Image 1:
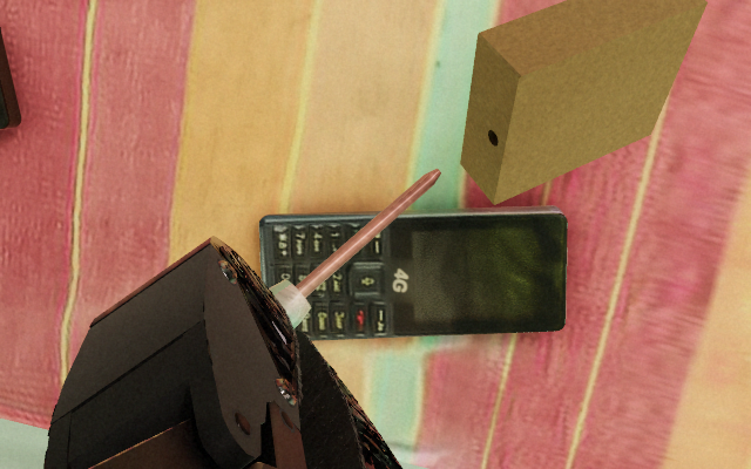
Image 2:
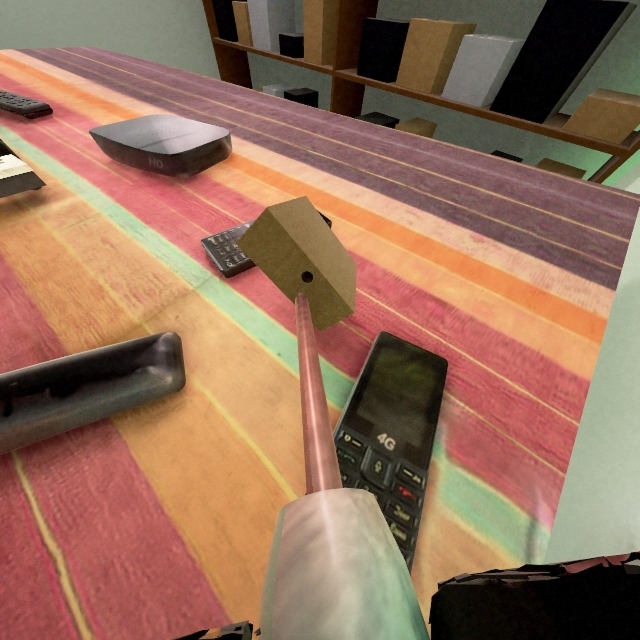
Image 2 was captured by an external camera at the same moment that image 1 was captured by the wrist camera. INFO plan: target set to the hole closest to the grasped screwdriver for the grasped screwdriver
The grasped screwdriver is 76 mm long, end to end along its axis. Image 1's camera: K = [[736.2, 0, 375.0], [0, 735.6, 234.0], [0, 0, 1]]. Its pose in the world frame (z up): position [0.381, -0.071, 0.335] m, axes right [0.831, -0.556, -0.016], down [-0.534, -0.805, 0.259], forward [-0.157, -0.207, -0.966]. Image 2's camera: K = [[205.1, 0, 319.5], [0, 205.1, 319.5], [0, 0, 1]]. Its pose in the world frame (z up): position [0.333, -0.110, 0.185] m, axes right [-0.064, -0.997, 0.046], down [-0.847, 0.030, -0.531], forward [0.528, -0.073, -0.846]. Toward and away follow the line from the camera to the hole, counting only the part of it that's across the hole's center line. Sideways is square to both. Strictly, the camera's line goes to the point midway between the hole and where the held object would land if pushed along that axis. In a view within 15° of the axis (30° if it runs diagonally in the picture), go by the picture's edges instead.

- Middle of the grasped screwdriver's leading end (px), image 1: (438, 171)
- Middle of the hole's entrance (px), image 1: (493, 138)
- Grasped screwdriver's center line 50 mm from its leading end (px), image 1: (302, 290)
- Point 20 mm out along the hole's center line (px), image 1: (433, 163)
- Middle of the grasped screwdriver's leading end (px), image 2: (300, 295)
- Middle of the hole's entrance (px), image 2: (307, 277)
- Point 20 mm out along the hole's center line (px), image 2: (294, 301)
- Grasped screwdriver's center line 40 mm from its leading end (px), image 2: (314, 408)
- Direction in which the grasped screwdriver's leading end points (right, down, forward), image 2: [-0.13, -0.52, 0.84]
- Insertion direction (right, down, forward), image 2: [0.16, -0.56, 0.81]
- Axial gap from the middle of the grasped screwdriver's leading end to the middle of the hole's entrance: 20.5 mm
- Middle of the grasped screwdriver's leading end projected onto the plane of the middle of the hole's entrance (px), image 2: (313, 271)
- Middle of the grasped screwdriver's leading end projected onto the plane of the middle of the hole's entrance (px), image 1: (500, 145)
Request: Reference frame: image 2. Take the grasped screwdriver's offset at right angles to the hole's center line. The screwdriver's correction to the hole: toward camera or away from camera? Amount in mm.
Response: Away from camera, 3.4 mm.
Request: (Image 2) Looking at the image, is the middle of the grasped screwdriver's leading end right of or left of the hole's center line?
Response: Right
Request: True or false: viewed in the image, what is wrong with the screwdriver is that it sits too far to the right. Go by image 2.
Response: True
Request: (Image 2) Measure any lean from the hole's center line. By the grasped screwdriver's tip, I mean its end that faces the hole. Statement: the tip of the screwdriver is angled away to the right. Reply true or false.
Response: false
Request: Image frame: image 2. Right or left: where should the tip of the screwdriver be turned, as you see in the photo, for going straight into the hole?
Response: right
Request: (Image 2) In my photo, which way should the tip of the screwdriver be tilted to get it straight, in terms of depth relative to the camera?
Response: Toward the camera
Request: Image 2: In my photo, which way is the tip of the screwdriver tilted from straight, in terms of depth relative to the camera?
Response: Away from the camera
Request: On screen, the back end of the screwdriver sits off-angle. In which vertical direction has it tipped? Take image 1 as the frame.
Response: Down
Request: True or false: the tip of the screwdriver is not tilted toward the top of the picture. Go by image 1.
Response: False
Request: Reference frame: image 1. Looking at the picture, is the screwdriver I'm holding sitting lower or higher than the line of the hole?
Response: lower
